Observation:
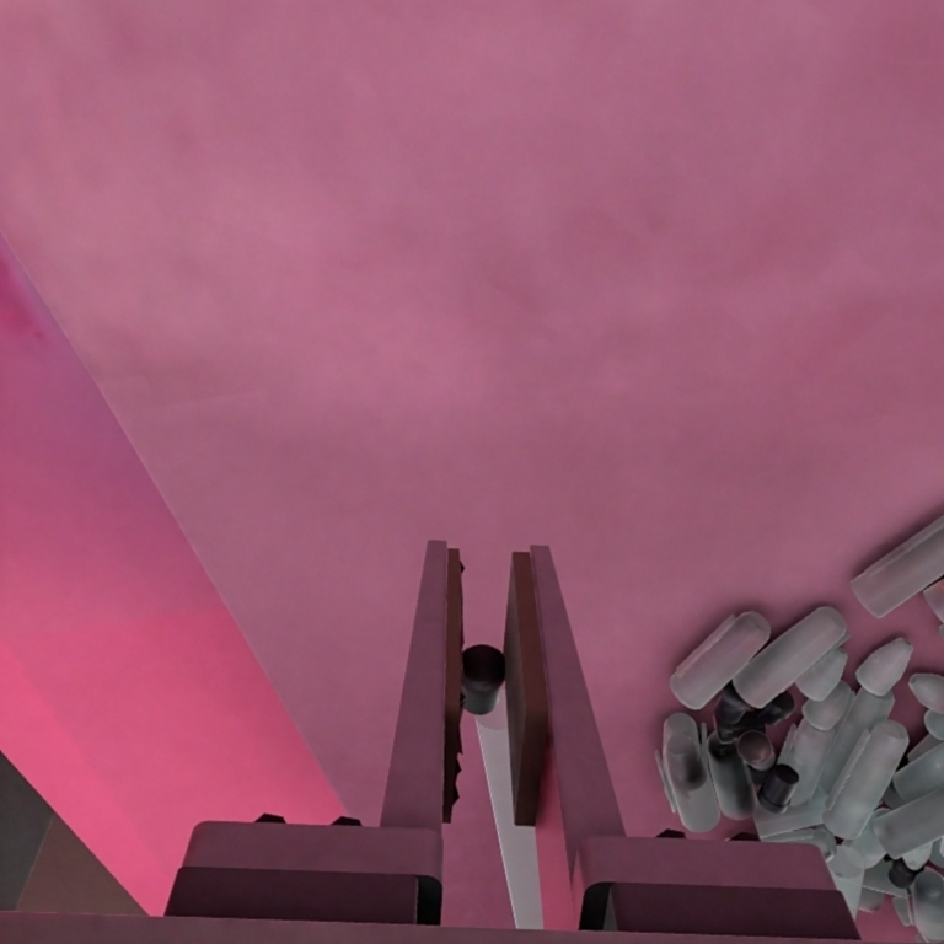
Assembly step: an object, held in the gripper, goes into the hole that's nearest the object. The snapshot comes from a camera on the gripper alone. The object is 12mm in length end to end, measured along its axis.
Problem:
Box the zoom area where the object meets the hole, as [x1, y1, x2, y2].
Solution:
[430, 600, 580, 750]
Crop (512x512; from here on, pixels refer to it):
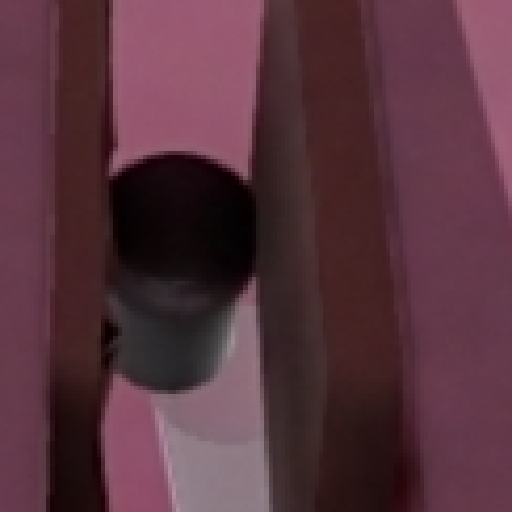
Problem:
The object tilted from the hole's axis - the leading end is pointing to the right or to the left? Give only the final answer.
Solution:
Left
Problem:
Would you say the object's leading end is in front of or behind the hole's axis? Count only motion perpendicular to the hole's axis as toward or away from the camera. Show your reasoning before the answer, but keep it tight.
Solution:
Leading end at (167, 334), hole at (239, 373)
Gap along the axis ≈ 3.0 mm
Pushed straight in, it lands at (174, 373)
Its miss has a component of 12.2 px away from the viewer
Scale that way ≈ 14.36 px/mm
Offset = 12.2 / 14.36 = 0.8 mm
So: Behind
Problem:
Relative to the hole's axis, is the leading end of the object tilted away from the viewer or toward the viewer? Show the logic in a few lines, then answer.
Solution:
Leading end at (167, 334)
10 mm back along its center line: (176, 233)
If it were straight, that would be at (141, 201)
The difference has a component of 32.8 px toward the viewer
At about 14.25 px/mm, that's 32.8 / 14.25 = 2.3 mm
Its back end leans asin(2.3 / 10) = 13° that way, so its leading end points away from the viewer
So: Away
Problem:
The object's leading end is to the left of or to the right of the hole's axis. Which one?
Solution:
Left
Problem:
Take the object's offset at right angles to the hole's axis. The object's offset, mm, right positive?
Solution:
-3.4 mm
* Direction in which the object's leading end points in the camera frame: [-0.04, 0.68, 0.74]
